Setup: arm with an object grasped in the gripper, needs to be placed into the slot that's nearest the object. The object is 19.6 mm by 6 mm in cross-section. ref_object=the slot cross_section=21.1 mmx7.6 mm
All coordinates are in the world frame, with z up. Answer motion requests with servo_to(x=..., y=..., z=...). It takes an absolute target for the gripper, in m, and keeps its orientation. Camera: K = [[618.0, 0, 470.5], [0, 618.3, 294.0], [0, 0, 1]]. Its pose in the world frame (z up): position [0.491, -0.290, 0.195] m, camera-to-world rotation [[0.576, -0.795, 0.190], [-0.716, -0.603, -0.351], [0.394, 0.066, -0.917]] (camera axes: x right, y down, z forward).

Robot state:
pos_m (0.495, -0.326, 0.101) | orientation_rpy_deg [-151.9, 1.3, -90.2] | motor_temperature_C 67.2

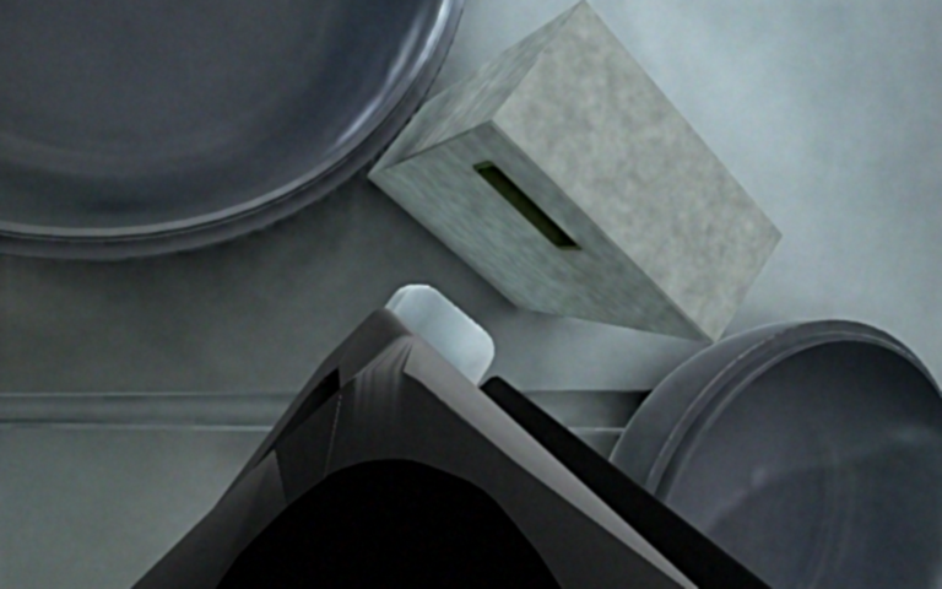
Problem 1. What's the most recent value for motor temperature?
67.2 C
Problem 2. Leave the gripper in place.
servo_to(x=0.495, y=-0.326, z=0.101)
